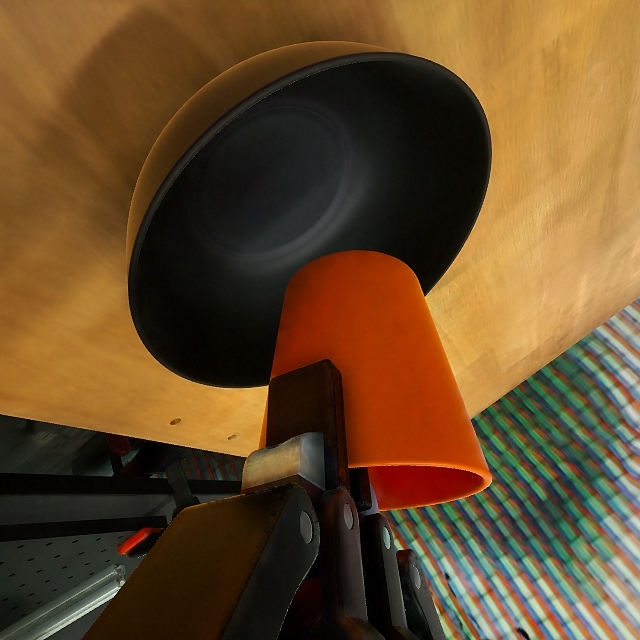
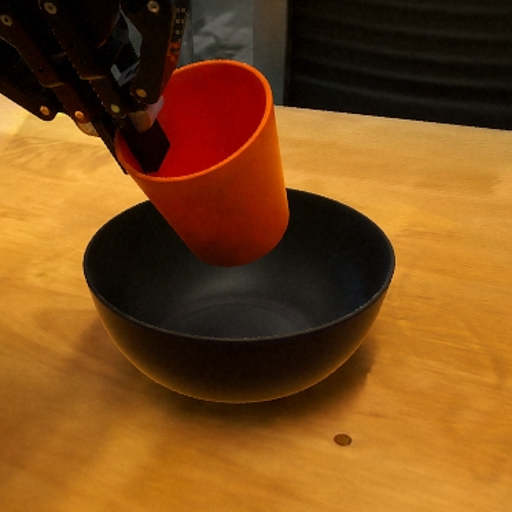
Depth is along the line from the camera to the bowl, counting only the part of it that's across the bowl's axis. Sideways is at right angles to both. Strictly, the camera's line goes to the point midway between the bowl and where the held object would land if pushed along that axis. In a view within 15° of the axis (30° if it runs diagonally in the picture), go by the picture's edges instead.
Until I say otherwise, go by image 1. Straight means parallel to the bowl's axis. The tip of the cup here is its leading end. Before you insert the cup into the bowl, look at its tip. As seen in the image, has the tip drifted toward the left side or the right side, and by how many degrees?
The right side, 26 degrees
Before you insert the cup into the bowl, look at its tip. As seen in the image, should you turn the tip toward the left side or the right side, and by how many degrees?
The left side, 26 degrees
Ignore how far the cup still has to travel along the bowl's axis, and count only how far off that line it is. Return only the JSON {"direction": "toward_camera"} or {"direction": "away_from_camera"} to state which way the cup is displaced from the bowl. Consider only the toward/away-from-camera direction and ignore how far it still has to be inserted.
{"direction": "away_from_camera"}
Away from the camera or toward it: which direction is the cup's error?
Away from the camera.
